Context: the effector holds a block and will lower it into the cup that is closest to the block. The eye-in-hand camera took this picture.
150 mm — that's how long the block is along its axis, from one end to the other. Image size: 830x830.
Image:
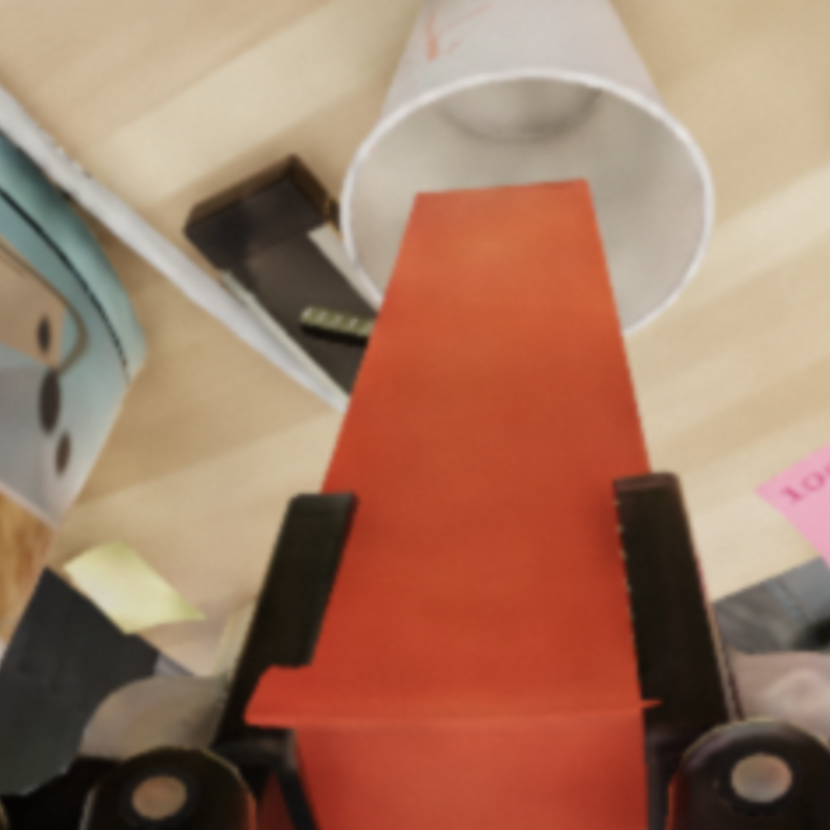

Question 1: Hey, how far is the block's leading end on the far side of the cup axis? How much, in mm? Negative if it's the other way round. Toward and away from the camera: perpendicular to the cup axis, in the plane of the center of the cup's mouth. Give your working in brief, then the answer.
Leading end at (508, 268), cup at (527, 231)
Gap along the axis ≈ 5.8 mm
Pushed straight in, it lands at (508, 251)
Its miss has a component of 19.1 px further from the camera
Scale that way ≈ 3.69 px/mm
Offset = 19.1 / 3.69 = 5.2 mm
=> 5.2
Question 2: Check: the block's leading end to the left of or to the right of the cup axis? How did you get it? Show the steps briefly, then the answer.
Leading end at (508, 268), cup at (527, 231)
Gap along the axis ≈ 5.8 mm
Pushed straight in, it lands at (508, 251)
Its miss has a component of 20.2 px to the left
Scale that way ≈ 4.77 px/mm
Offset = 20.2 / 4.77 = 4.2 mm
=> left
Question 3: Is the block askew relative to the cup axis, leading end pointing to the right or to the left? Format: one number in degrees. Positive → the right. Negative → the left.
1
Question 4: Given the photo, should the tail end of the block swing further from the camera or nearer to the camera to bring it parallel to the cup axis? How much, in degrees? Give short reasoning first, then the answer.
Leading end at (508, 268)
50 mm back along its center line: (505, 375)
If it were straight, that would be at (511, 446)
The difference has a component of 61.0 px nearer to the camera
At about 3.94 px/mm, that's 61.0 / 3.94 = 15.5 mm
Its tail end leans asin(15.5 / 50) = 18° that way, so its leading end points further from the camera
=> 18° further
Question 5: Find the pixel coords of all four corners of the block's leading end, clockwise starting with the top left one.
(415, 191), (587, 176), (598, 339), (431, 352)
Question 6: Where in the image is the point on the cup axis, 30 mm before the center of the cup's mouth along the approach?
(531, 326)
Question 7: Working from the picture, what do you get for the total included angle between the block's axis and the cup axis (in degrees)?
18
